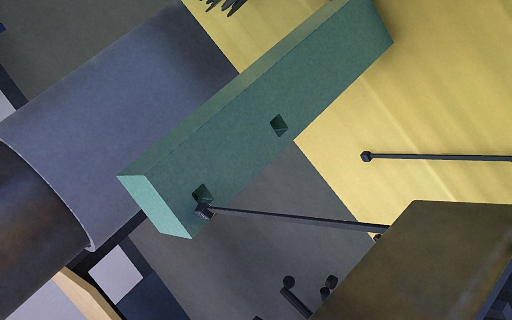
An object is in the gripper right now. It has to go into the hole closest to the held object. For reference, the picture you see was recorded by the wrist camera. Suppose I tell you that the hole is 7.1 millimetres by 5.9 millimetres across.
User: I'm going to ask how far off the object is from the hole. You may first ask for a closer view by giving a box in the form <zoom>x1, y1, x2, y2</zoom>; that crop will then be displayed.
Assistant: <zoom>170, 160, 270, 260</zoom>
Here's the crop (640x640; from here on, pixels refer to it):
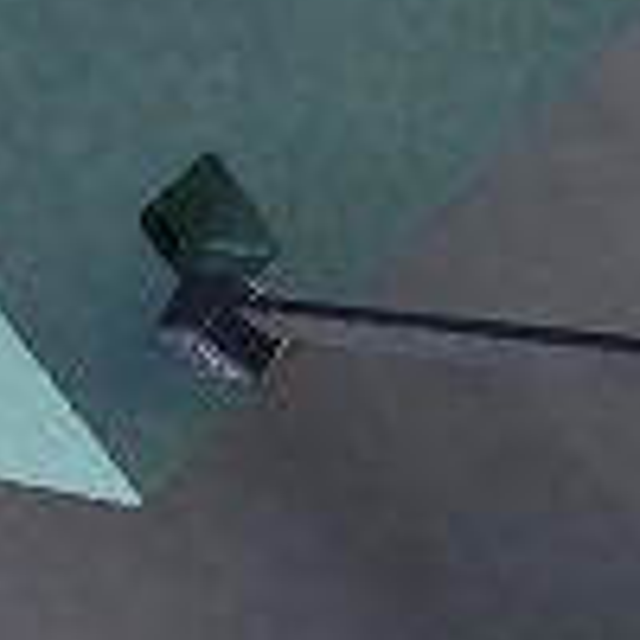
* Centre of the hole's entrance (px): (210, 234)
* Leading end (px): (200, 322)
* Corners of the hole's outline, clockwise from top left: (133, 218), (211, 146), (285, 249), (209, 321)
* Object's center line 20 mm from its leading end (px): (401, 346)
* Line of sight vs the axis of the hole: 28°
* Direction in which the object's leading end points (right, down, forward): [-0.56, 0.02, 0.83]
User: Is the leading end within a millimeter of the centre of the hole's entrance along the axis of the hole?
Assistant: Yes
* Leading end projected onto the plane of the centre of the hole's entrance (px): (196, 321)
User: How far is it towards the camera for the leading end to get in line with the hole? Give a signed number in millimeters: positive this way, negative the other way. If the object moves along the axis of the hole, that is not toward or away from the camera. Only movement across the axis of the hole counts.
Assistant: 0
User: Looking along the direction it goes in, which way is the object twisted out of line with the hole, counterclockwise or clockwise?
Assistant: It's twisted 16° counterclockwise out of line.
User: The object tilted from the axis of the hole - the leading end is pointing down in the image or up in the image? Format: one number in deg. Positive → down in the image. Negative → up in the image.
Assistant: -1
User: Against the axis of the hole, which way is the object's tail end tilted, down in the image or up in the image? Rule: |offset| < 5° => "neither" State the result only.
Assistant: neither
